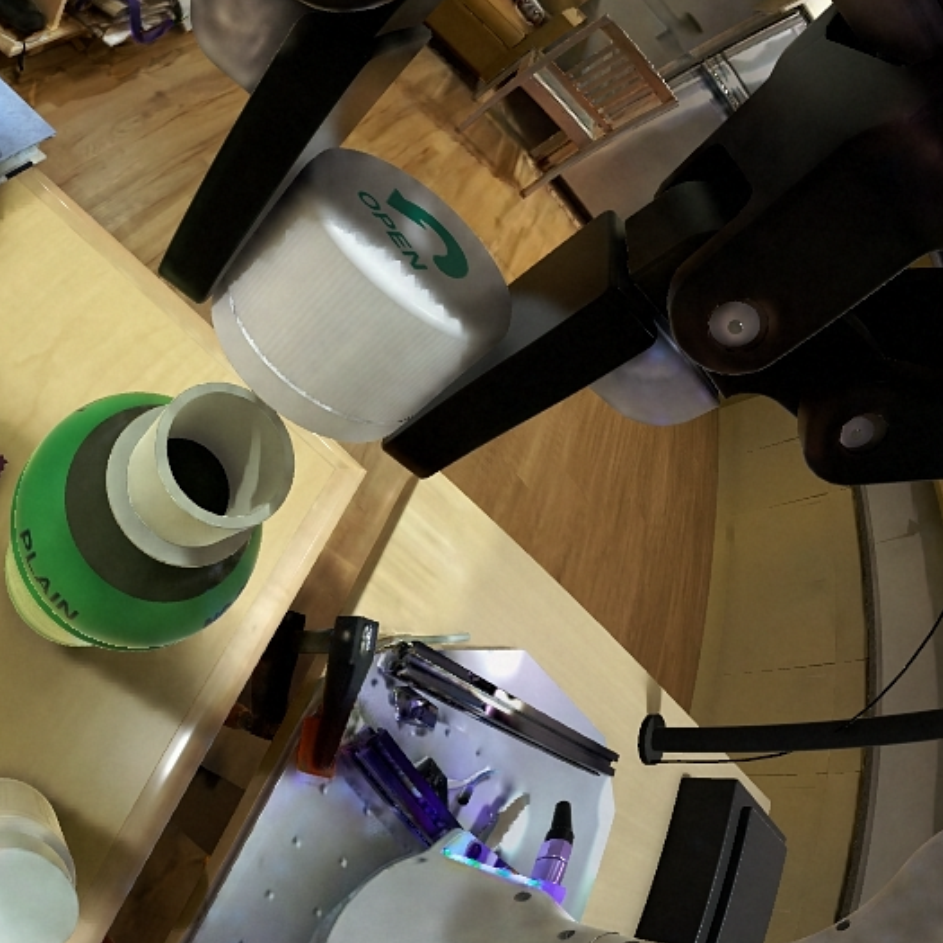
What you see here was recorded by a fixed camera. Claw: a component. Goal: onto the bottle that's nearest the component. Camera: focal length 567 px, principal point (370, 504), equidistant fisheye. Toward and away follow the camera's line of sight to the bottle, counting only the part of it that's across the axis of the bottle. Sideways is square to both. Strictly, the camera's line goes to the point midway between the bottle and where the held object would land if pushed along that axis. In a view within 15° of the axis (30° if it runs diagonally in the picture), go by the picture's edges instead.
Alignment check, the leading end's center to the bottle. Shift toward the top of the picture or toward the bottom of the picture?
down
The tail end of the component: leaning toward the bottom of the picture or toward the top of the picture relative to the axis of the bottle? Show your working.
Leading end at (318, 340)
20 mm back along its center line: (418, 236)
If it were straight, that would be at (420, 262)
The difference has a component of 24.6 px toward the top of the picture
At about 9.16 px/mm, that's 24.6 / 9.16 = 2.7 mm
Its tail end leans asin(2.7 / 20) = 8° that way, so its leading end points toward the bottom of the picture
Answer: up
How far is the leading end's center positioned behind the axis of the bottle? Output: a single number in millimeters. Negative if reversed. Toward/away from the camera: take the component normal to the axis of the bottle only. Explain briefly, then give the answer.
Leading end at (318, 340), bottle at (228, 452)
Gap along the axis ≈ 26.9 mm
Pushed straight on, it lands at (234, 411)
Its miss has a component of 29.7 px away from the viewer
Scale that way ≈ 5.24 px/mm
Offset = 29.7 / 5.24 = 5.7 mm
Answer: 5.7
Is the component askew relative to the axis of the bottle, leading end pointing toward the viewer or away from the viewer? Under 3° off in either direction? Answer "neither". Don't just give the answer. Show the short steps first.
If it were straight, the component would be seen about 43° from end-on
It's seen about 54° from end-on
Its tail end leans 54 - 43 = 11° away from the viewer, so its leading end points toward the viewer
Answer: toward
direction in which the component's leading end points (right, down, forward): [-0.60, 0.41, 0.69]
